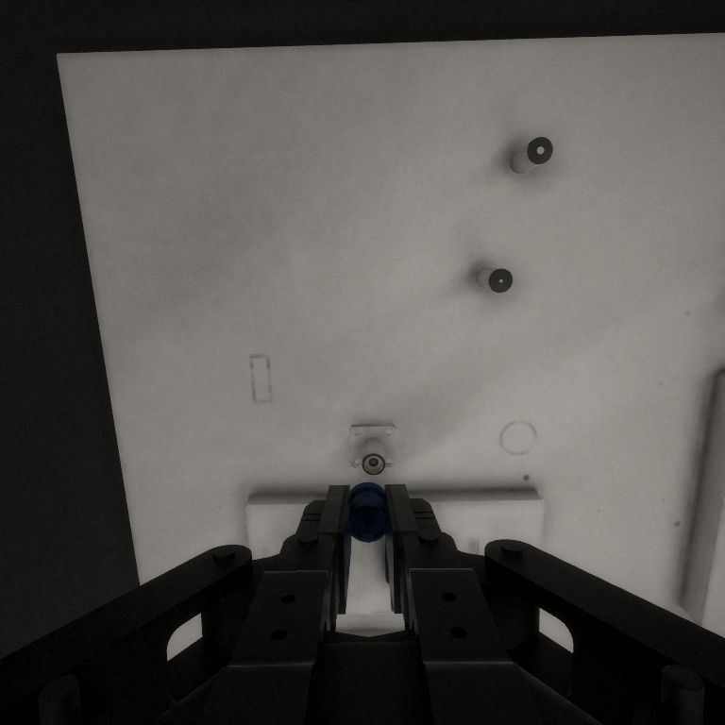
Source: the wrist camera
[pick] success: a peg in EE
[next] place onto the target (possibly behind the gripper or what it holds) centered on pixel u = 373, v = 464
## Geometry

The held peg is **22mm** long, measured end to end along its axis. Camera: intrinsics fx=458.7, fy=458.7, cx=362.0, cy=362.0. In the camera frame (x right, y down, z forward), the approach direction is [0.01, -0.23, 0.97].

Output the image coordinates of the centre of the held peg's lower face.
(367,500)
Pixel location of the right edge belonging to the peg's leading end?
(388,499)
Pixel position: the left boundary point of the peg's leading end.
(346,500)
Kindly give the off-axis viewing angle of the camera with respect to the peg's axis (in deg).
29
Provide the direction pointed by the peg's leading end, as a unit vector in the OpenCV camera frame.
[0.00, -0.22, 0.98]
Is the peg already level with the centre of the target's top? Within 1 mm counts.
No
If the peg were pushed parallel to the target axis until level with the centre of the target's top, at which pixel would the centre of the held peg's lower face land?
(367,489)
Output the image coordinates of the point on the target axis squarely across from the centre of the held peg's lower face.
(373,474)
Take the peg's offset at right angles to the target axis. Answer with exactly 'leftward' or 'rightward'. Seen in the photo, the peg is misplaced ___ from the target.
leftward
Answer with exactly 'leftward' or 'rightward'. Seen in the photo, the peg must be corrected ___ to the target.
rightward
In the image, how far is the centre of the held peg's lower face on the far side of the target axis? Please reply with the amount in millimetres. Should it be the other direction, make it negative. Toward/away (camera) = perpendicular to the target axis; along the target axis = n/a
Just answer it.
9.8
